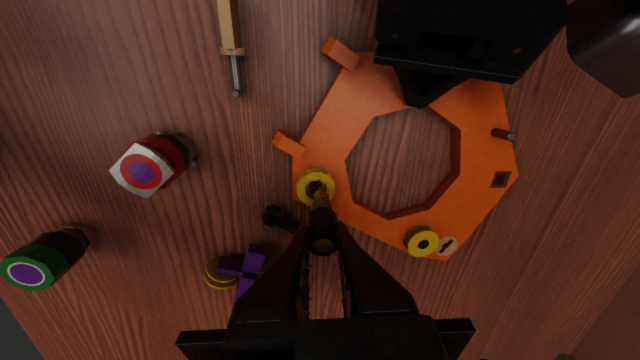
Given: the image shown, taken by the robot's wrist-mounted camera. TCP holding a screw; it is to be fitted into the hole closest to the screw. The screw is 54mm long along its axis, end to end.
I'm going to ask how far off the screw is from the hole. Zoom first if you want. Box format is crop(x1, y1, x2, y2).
crop(270, 160, 370, 260)
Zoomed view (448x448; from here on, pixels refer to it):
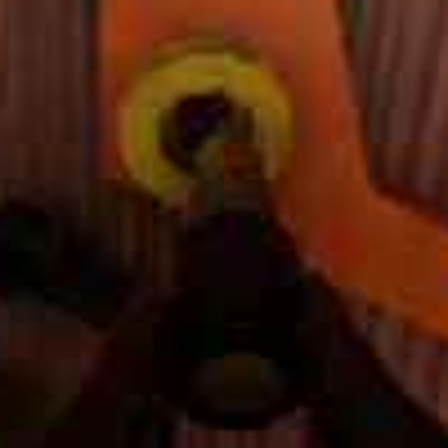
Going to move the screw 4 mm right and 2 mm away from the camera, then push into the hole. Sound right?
No. That move goes the wrong way. Swing the screw's tail end 7 degrees right and 10 degrees toward the camera, pivoting on its leading end. Move the screw 4 mm left and 2 mm away from the camera. Then guide it straight in.
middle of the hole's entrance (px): x=206, y=134
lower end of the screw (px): x=229, y=151
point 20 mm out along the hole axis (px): x=216, y=184
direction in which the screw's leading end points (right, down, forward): [-0.02, -0.58, 0.82]
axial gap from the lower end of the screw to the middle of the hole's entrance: 13 mm
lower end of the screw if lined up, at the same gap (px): x=212, y=165
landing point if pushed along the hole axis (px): x=222, y=121
